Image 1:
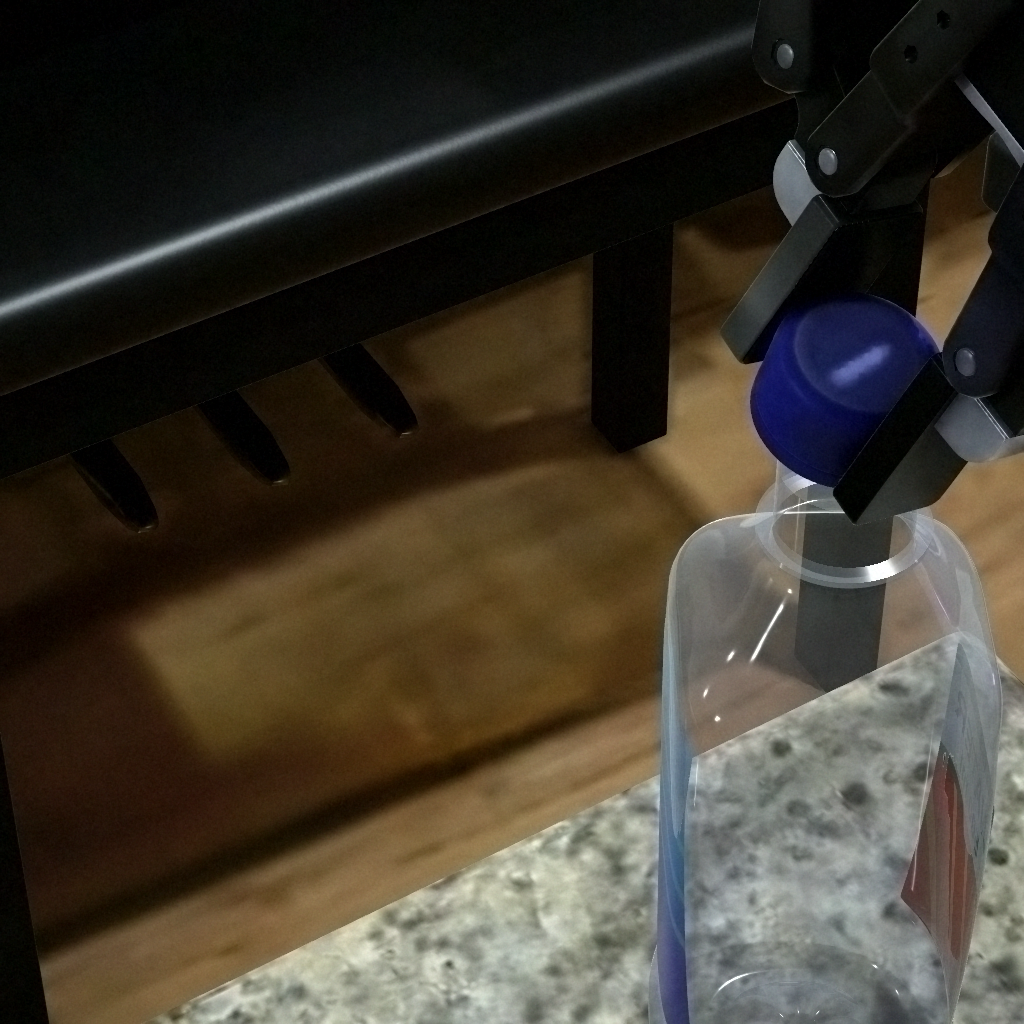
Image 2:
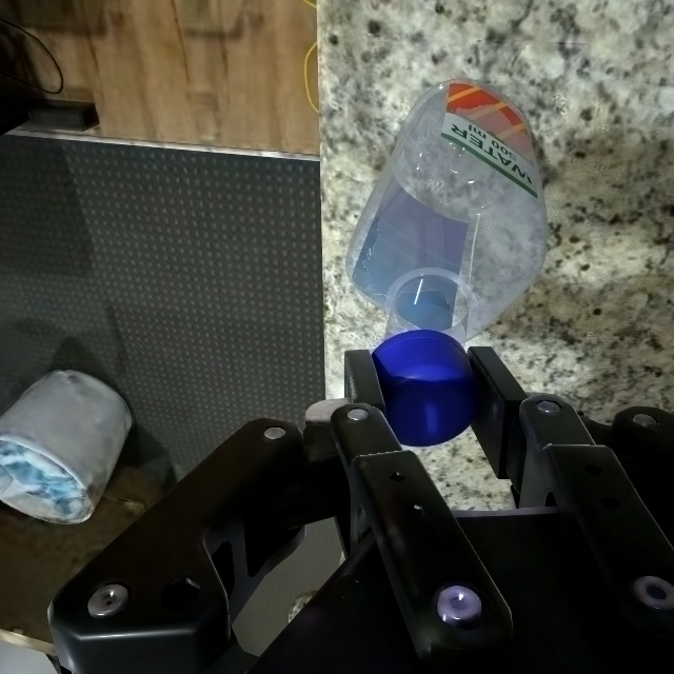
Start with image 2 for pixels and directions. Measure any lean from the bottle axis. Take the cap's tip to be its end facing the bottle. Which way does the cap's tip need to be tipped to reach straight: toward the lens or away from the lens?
Toward the lens, by 4°.
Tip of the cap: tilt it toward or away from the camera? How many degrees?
Toward, 4°
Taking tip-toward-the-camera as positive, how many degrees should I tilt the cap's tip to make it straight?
4 degrees
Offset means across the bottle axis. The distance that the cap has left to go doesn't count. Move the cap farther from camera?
No
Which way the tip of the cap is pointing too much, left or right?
It points too much to the left.
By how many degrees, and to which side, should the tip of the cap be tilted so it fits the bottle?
15° to the right
